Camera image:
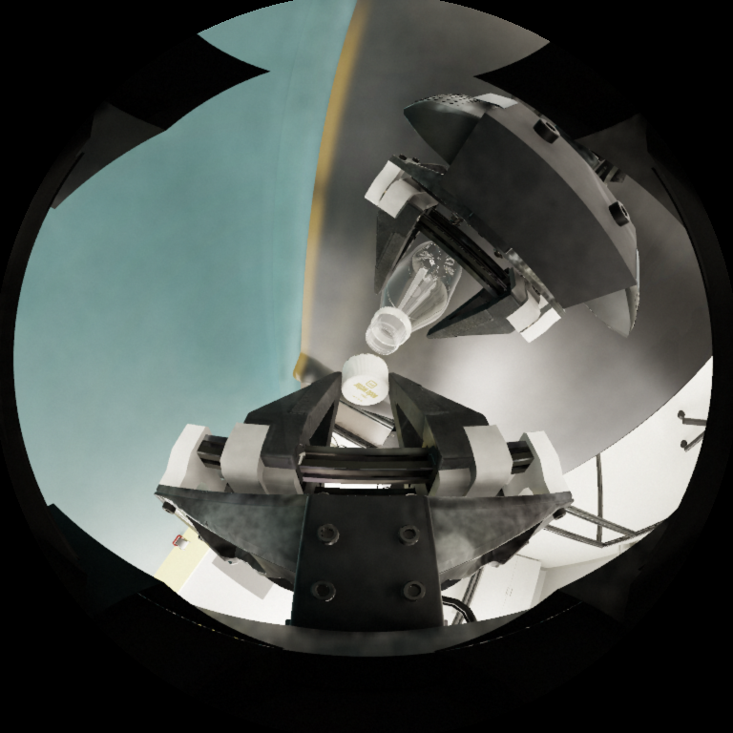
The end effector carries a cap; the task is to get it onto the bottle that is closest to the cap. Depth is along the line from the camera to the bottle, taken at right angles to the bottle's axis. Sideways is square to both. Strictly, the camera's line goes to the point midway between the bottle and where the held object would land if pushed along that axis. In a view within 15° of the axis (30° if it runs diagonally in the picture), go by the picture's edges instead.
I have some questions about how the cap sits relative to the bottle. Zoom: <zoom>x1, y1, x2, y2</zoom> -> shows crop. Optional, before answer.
<zoom>310, 310, 430, 430</zoom>
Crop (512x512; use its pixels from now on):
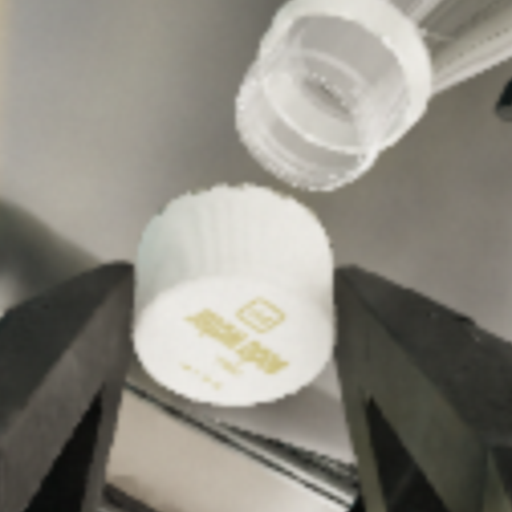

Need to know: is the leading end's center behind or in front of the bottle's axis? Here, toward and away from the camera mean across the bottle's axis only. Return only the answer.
behind

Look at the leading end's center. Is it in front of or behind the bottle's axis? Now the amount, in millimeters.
behind, 7 mm

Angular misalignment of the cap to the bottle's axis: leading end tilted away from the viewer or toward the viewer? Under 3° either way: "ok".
away

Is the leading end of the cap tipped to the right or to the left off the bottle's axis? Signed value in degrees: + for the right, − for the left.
-23

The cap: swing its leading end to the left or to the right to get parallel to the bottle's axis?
right

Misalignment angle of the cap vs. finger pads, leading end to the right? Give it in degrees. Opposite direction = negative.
0

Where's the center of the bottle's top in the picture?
[299, 131]

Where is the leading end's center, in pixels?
[234, 257]

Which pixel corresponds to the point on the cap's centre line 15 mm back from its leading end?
[233, 328]

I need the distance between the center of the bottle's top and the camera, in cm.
18.4 cm

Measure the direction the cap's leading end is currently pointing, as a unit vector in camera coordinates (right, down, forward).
[0.00, -0.68, 0.73]

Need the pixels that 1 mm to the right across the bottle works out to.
6.0

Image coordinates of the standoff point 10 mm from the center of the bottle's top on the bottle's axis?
[274, 165]

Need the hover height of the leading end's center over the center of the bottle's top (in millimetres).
25 mm

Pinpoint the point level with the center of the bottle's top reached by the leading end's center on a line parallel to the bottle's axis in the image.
[298, 167]

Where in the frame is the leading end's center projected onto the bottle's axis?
[234, 221]

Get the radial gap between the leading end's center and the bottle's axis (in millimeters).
8 mm
